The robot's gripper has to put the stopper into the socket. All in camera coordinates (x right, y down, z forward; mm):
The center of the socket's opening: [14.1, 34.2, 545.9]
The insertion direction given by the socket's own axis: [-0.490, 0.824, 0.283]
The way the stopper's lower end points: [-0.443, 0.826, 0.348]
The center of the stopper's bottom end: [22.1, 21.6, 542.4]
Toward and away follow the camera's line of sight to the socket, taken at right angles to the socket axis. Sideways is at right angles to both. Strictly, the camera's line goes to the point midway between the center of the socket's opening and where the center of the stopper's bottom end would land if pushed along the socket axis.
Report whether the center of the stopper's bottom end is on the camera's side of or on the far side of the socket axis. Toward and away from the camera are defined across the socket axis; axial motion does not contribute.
Far side
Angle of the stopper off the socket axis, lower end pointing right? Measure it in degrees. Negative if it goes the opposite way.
+2.1
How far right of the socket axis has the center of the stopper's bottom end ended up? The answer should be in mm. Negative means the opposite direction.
+0.4
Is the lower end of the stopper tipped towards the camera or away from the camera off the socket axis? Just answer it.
Away
